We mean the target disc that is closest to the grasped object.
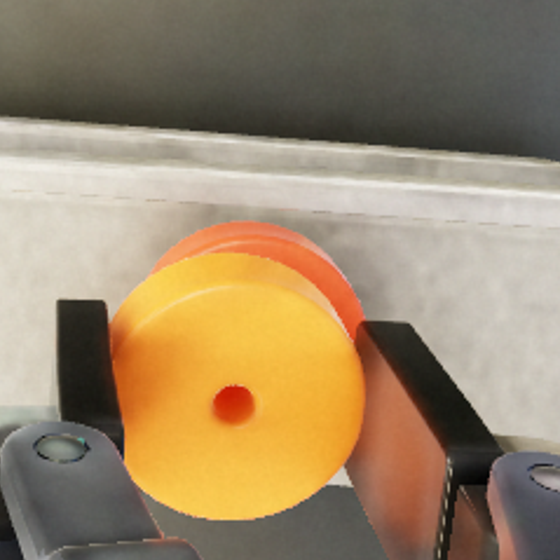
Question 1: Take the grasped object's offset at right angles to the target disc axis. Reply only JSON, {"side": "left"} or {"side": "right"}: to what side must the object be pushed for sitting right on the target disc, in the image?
{"side": "right"}

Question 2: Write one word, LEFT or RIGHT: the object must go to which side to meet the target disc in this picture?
RIGHT

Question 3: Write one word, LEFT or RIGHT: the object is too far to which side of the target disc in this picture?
LEFT

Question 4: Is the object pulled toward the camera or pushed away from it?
pulled

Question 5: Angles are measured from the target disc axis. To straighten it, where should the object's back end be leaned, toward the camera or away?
It should be leaned toward the camera.
